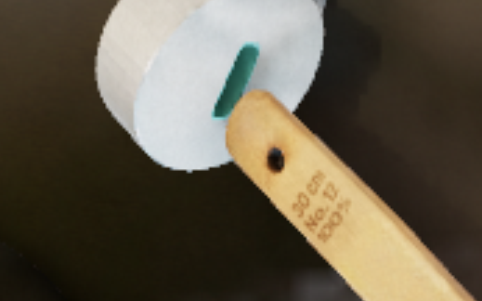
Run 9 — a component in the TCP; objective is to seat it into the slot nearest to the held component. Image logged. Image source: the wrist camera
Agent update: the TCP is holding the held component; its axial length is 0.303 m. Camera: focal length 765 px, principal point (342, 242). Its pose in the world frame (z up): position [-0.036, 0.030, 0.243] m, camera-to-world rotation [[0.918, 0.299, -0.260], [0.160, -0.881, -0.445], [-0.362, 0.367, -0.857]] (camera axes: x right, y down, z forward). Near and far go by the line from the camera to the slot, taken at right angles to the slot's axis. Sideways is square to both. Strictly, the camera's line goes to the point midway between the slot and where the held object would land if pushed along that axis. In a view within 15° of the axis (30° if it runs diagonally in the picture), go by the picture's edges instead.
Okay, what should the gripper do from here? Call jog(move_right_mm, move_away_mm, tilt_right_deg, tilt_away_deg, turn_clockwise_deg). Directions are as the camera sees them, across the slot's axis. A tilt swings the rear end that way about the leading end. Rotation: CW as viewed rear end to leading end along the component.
jog(5.3, -7.9, 1, -2, 0)
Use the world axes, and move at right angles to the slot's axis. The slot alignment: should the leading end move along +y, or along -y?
+y
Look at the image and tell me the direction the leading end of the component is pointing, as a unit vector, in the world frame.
[-0.88, 0.33, -0.34]
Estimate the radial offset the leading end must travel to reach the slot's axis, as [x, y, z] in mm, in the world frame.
[1.4, 8.6, 3.8]
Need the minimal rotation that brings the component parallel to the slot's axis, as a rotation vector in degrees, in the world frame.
[-1, -1, 1]
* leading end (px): (239, 113)
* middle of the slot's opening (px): (236, 82)
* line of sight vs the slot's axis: 53 deg
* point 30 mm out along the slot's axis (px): (304, 150)
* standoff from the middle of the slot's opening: 2.1 mm
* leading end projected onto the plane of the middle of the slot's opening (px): (235, 108)
